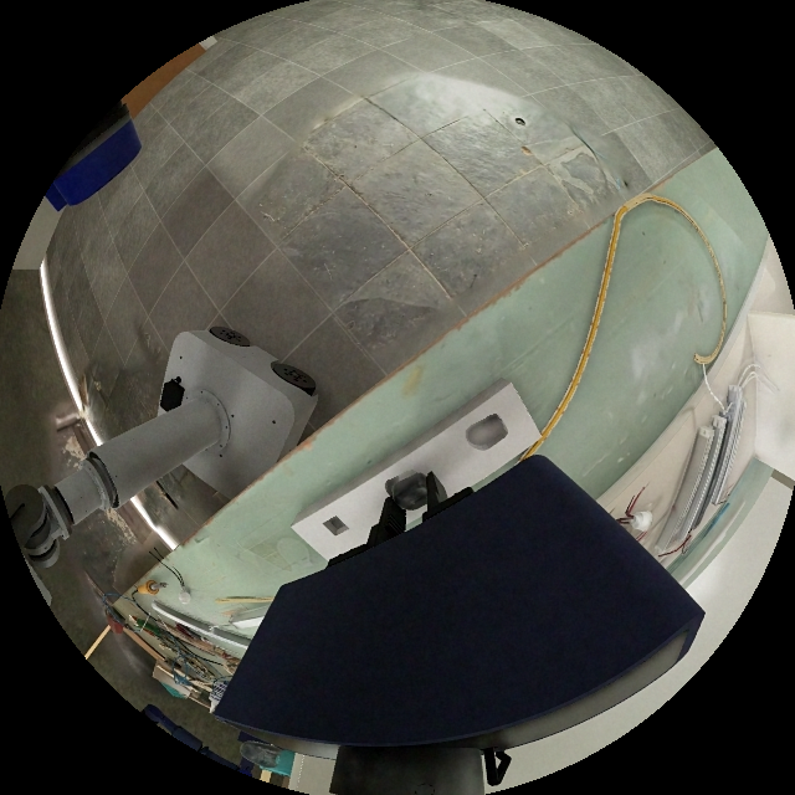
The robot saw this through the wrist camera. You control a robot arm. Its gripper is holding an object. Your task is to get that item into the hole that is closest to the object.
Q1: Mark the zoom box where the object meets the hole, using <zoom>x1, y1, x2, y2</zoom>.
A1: <zoom>340, 410, 470, 540</zoom>
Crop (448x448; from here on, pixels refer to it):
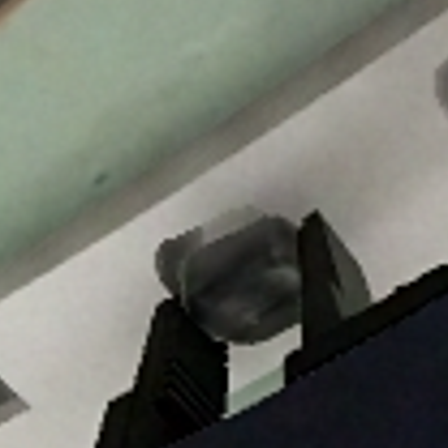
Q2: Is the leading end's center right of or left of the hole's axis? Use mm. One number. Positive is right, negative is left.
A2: 4.8
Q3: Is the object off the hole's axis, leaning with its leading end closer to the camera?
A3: yes
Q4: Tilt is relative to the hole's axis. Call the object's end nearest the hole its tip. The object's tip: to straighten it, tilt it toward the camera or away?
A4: Away, by 6.5°.
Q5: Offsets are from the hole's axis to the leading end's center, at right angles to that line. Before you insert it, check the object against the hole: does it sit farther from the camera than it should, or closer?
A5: Closer
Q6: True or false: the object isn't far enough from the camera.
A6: True
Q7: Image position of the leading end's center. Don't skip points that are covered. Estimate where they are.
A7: (247, 262)
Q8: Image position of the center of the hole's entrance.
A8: (224, 262)
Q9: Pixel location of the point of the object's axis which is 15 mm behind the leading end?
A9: (256, 308)
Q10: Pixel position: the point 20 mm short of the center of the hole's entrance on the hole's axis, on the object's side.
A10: (224, 316)
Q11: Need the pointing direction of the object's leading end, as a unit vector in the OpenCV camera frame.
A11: [-0.07, -0.34, 0.94]
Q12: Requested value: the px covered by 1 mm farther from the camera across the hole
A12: 4.0
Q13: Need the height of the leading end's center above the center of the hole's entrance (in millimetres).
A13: 4.6 mm
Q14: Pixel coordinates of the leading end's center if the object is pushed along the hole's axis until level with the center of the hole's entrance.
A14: (247, 250)
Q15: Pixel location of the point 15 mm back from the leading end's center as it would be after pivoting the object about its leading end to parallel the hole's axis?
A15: (249, 302)
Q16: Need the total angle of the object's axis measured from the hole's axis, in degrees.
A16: 8.2°
